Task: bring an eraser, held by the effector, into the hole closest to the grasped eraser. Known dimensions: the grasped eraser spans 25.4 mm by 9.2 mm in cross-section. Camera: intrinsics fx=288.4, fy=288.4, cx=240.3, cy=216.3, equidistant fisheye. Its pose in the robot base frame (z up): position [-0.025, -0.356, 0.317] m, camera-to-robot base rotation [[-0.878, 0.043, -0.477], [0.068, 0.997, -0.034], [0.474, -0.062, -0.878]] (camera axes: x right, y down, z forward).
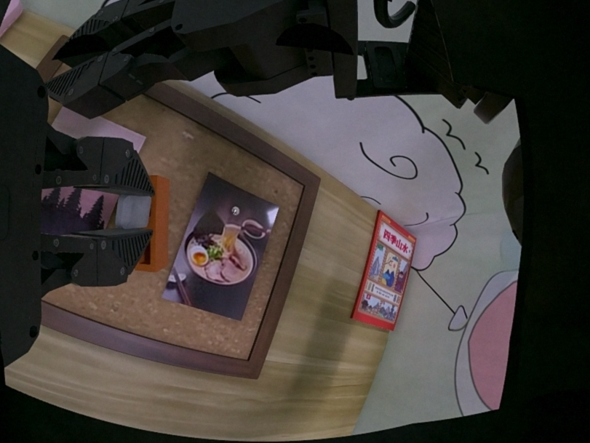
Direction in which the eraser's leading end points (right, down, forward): [0.06, -0.03, 1.00]
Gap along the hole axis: 0.2 mm
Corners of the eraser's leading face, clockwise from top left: (142, 195), (152, 197), (148, 226), (138, 224)
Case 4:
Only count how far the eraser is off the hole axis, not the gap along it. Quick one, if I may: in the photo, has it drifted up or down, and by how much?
Down, 8.8 mm
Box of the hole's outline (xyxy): [138, 183, 151, 217]
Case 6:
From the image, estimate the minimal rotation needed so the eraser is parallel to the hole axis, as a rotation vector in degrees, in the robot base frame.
[1, 1, 0]
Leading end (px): (145, 210)
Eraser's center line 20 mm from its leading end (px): (135, 211)
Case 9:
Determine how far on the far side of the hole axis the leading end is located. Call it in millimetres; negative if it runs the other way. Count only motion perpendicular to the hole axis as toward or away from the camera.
-0.4
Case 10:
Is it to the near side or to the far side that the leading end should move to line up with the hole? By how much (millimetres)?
Far side, 0.4 mm
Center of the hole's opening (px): (145, 200)
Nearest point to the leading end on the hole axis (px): (144, 200)
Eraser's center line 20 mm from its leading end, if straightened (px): (134, 211)
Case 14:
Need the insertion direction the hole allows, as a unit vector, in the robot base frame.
[-0.54, -0.05, -0.84]
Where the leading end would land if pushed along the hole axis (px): (145, 210)
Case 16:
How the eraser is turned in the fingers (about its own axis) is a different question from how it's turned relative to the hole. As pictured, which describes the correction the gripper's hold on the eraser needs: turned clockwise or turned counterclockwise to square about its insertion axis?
It needs to be turned counterclockwise.
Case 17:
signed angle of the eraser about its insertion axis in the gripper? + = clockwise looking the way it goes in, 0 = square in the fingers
+7°
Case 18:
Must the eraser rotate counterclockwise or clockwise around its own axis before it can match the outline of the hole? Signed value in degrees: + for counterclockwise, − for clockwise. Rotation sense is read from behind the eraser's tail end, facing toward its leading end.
8
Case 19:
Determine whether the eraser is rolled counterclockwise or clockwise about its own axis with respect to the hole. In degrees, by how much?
Clockwise, 8°
